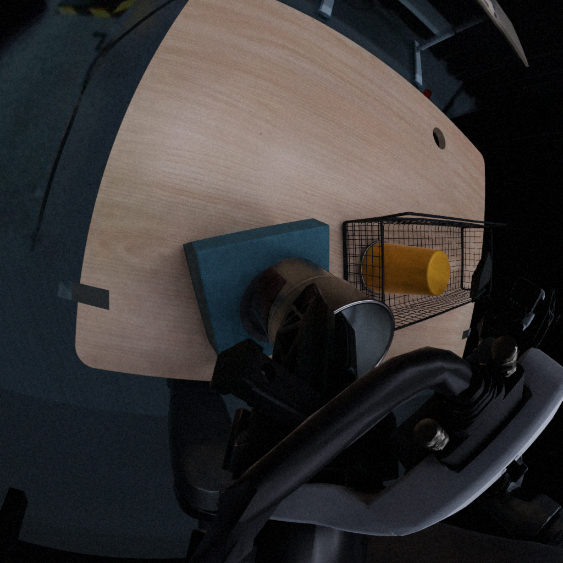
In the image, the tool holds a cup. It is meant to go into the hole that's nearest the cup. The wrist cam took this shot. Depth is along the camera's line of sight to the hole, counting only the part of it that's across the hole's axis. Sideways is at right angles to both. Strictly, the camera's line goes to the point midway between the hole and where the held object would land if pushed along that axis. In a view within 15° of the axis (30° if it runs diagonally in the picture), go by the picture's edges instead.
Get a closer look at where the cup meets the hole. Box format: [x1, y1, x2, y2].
[200, 180, 400, 380]
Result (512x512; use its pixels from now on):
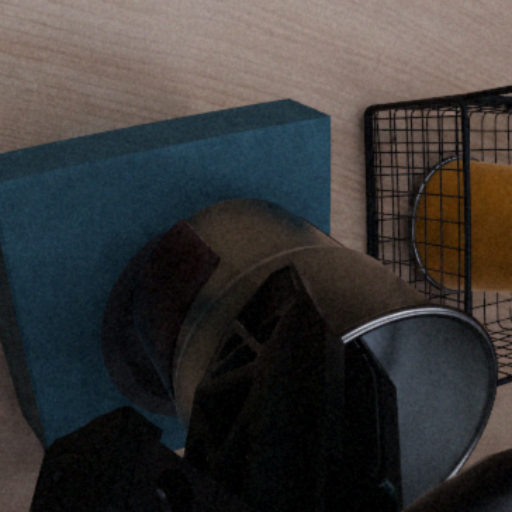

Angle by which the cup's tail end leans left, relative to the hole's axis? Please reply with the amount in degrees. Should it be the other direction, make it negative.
2

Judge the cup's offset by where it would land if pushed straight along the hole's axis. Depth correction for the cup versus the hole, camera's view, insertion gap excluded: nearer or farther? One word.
farther
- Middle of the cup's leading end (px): [228, 288]
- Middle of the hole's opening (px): [214, 320]
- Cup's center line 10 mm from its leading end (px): [241, 303]
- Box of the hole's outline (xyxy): [120, 229, 300, 402]
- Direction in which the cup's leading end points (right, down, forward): [-0.39, -0.43, 0.82]
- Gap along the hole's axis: 18.9 mm
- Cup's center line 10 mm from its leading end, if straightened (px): [242, 302]
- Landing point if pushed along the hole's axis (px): [204, 265]
